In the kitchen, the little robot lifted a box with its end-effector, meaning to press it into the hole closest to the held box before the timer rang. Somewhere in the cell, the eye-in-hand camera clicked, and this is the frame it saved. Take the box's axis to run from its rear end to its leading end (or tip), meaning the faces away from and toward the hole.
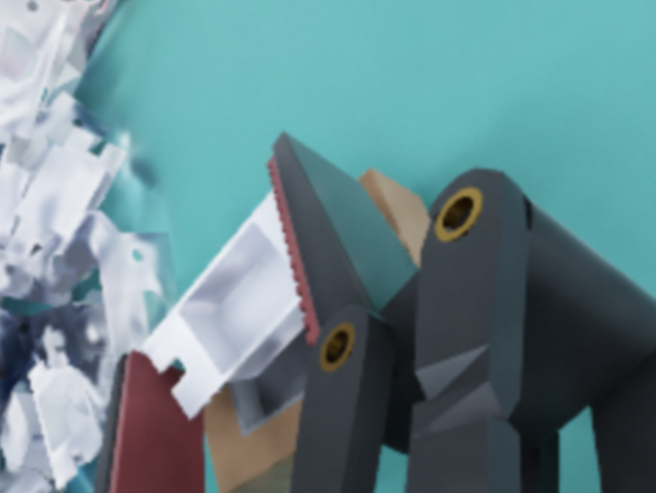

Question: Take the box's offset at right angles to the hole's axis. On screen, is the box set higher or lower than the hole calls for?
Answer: higher
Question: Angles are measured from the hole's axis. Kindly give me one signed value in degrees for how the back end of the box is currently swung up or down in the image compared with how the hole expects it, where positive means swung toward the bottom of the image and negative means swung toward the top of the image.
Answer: +6°
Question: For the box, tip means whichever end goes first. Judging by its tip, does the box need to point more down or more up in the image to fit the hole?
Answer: down
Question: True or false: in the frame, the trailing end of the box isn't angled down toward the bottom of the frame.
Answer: False
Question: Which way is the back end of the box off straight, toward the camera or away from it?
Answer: Toward the camera, by 13°.
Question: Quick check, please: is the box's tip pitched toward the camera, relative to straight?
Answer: No
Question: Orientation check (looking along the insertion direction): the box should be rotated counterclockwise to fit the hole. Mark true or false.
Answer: False
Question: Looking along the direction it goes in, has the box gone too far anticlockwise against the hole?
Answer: Yes
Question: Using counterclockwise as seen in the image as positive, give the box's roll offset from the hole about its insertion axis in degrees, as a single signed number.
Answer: 12
